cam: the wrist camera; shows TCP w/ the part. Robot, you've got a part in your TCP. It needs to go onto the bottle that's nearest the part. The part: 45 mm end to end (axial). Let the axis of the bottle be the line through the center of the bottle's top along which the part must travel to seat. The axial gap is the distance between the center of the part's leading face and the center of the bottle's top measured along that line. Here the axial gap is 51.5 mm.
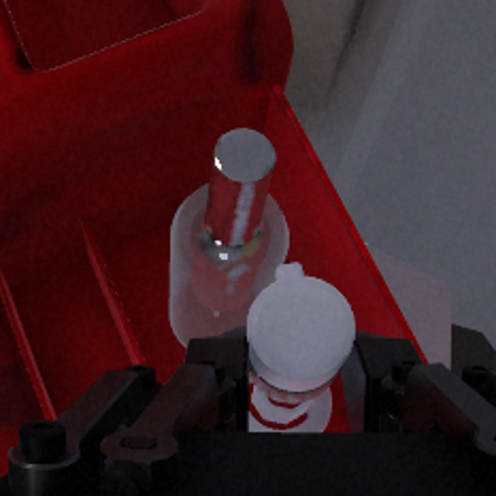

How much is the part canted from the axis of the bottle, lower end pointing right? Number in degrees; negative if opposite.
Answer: +5
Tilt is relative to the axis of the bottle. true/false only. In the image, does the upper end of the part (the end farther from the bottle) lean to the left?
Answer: true
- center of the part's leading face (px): (292, 357)
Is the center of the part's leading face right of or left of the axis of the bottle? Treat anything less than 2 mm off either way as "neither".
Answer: left
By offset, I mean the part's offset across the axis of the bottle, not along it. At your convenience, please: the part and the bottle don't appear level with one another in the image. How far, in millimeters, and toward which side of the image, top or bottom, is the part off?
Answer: Toward the bottom, 4.9 mm
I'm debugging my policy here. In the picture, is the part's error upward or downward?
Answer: Downward
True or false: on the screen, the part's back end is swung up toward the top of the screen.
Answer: False
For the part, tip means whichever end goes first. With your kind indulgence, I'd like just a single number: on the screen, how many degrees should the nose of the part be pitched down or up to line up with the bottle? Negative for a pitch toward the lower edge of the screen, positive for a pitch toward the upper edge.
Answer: -6°
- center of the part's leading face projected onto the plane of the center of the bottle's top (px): (271, 398)
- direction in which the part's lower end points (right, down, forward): [-0.03, 0.43, 0.90]
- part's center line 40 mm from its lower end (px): (300, 330)
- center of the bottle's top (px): (287, 383)
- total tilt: 8°
